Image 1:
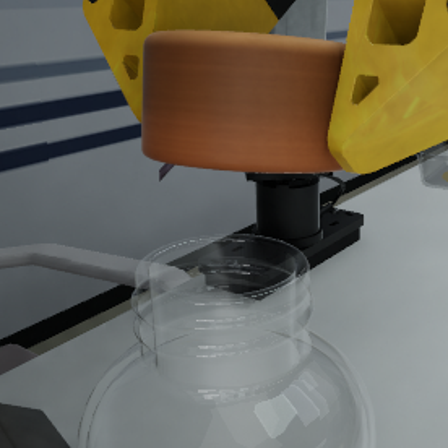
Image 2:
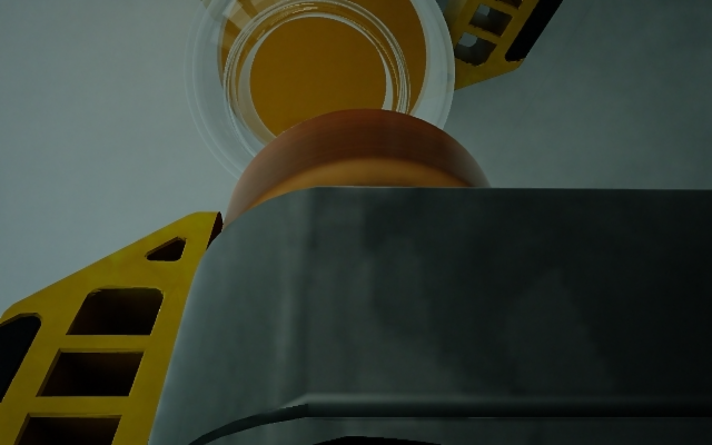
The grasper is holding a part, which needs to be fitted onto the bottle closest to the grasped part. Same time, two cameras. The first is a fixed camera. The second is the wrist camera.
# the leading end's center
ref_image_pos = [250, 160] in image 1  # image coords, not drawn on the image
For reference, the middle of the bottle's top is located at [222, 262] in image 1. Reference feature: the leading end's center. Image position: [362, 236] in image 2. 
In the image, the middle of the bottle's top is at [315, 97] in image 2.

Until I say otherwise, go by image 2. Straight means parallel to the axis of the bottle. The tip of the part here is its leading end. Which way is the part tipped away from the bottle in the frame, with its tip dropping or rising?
rising

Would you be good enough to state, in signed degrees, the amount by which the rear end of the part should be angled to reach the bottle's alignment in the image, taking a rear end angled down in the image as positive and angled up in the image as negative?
-9°

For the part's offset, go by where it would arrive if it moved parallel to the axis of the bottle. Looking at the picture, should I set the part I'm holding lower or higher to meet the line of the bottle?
higher

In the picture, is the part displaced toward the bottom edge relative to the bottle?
Yes

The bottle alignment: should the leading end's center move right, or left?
left

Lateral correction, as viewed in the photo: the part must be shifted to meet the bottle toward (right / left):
Left
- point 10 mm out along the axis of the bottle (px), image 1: [220, 216]
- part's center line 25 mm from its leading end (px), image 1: [255, 50]
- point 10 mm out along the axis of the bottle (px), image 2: [313, 104]
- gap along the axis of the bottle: 15 mm
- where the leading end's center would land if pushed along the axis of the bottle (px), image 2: [360, 213]
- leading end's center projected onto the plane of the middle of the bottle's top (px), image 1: [252, 222]

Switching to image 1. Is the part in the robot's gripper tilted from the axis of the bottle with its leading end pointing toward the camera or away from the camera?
toward

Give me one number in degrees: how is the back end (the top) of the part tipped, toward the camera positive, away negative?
-8°
